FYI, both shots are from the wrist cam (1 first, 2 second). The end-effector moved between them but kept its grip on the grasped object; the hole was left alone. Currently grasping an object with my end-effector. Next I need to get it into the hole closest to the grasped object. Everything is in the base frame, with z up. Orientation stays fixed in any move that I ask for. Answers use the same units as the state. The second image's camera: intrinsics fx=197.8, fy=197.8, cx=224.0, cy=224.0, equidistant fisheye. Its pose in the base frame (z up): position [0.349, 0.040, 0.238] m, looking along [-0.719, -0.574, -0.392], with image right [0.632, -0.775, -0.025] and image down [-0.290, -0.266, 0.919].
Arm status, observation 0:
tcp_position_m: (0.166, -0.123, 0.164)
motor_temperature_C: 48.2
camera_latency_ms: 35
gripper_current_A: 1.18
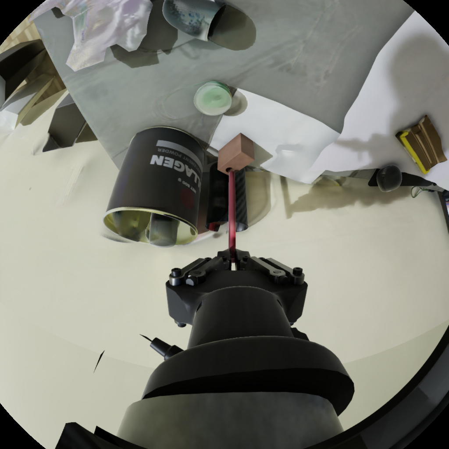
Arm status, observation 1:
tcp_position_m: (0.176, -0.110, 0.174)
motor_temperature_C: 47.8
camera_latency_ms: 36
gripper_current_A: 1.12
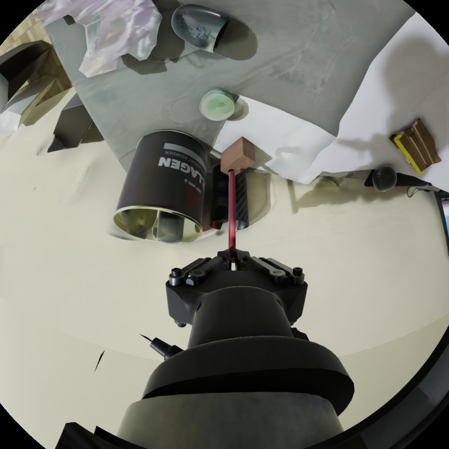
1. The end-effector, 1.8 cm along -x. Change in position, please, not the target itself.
(-0.018, 0.000, 0.000)
